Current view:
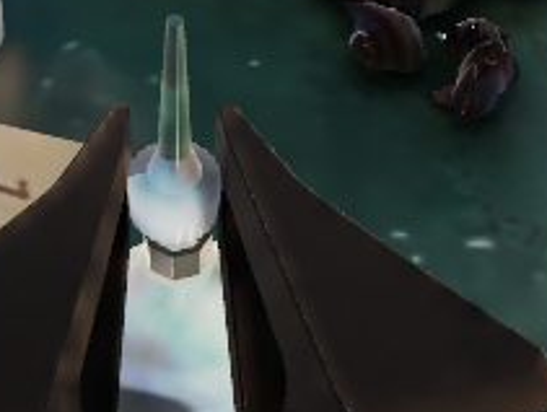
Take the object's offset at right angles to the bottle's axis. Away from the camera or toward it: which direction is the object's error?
Away from the camera.
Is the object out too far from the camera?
Yes
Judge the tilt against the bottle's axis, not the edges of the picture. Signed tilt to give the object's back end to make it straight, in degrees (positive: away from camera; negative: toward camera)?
+9°
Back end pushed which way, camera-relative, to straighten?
Away from the camera.
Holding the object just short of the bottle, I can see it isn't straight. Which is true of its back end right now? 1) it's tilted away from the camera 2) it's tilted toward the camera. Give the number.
2
